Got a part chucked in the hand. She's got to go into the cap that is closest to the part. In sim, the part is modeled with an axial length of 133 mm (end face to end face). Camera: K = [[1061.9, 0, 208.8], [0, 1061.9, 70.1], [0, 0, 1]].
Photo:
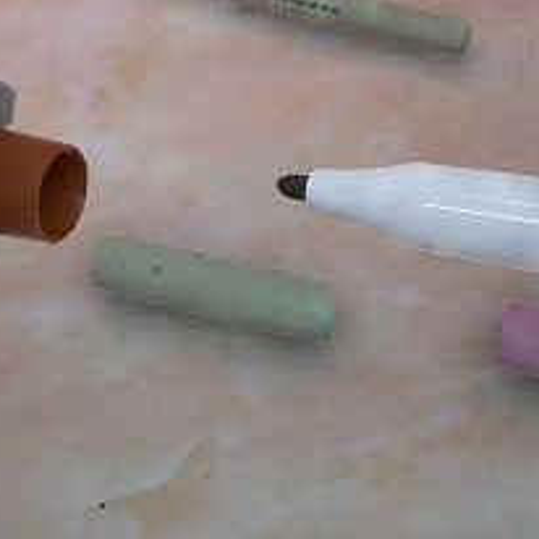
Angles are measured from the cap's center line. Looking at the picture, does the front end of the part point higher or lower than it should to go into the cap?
lower
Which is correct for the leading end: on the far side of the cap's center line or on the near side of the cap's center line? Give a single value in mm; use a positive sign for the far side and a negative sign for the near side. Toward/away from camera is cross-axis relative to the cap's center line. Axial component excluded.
0
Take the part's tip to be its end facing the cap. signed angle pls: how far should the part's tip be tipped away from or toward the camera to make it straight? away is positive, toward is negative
+3.2°
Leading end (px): (276, 183)
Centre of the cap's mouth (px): (63, 194)
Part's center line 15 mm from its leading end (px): (429, 207)
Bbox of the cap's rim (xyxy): [38, 150, 85, 237]
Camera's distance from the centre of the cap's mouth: 11.5 cm
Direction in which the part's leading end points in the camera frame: [-0.93, -0.11, 0.34]
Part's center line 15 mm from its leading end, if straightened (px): (427, 212)
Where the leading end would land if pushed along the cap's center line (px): (74, 145)
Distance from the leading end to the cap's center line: 5 mm
